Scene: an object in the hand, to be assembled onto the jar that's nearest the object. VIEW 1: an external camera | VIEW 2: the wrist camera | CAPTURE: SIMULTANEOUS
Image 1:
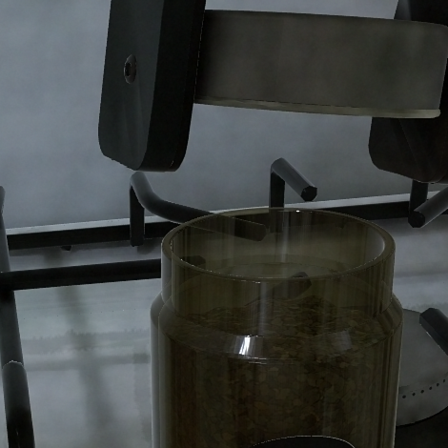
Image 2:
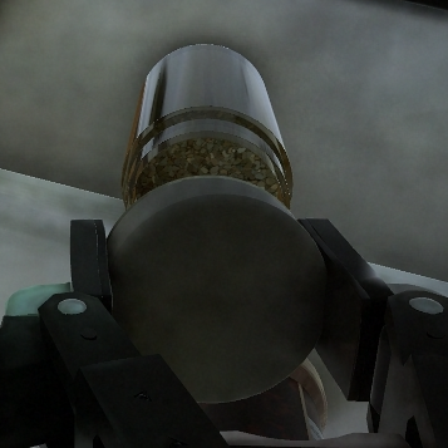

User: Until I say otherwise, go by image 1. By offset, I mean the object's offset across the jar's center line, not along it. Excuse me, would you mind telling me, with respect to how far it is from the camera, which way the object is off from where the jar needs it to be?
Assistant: Too near the camera
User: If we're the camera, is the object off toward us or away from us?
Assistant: toward us
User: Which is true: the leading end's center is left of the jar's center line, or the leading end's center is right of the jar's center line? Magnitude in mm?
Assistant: right, 1.7 mm
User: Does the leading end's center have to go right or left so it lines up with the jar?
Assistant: left
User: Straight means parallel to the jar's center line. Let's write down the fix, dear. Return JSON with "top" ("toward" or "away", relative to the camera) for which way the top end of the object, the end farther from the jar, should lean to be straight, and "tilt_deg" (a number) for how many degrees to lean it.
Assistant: {"top": "toward", "tilt_deg": 11}
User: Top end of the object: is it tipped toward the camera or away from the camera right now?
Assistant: away
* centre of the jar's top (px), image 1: (275, 240)
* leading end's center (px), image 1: (289, 106)
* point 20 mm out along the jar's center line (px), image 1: (278, 126)
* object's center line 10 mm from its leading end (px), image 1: (298, 41)
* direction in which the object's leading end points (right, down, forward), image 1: [-0.06, 0.96, 0.27]
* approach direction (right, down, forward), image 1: [0.09, 0.91, 0.41]
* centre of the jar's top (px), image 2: (205, 207)
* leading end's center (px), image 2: (203, 276)
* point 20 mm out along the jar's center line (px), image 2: (207, 246)
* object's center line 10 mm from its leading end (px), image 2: (213, 296)
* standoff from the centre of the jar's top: 24.4 mm
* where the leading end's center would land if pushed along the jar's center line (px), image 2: (202, 225)
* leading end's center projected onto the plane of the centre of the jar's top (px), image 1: (285, 249)
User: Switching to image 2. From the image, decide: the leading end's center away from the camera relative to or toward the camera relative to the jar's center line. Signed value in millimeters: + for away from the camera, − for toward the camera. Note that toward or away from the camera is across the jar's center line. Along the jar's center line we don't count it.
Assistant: 4.8
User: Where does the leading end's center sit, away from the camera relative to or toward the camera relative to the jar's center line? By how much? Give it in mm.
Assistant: away, 4.8 mm
